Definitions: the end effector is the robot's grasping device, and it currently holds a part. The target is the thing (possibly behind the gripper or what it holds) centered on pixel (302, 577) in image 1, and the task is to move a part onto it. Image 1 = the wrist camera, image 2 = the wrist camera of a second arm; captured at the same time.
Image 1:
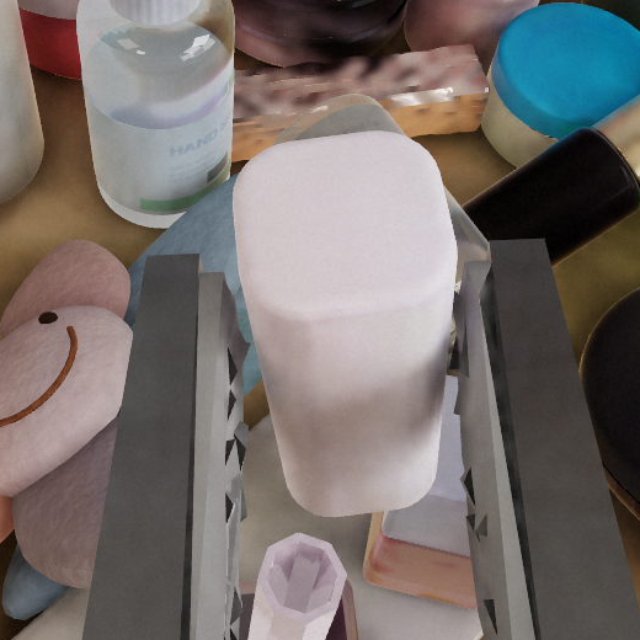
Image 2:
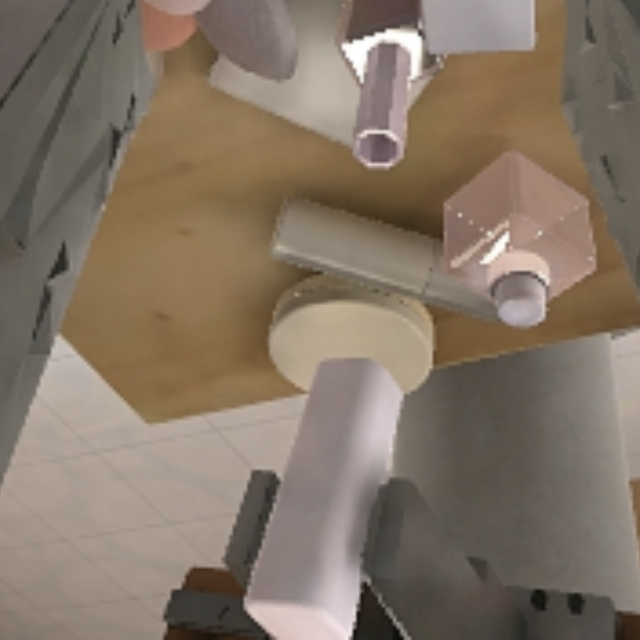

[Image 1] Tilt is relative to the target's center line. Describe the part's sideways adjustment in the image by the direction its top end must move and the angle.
Right, 8°
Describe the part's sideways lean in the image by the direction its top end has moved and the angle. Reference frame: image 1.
Left, 8°
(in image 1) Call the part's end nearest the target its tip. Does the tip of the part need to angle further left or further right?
Further left
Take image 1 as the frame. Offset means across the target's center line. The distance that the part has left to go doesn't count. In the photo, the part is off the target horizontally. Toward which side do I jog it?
The left side
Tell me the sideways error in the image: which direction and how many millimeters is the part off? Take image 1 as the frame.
Right, 2.0 mm
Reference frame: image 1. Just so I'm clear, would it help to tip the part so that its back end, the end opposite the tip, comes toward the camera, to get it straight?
No
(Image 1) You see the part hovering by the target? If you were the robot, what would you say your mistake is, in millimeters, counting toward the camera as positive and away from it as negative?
+3.8 mm
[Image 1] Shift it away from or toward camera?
Away
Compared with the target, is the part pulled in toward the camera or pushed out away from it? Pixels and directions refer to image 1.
Pulled in
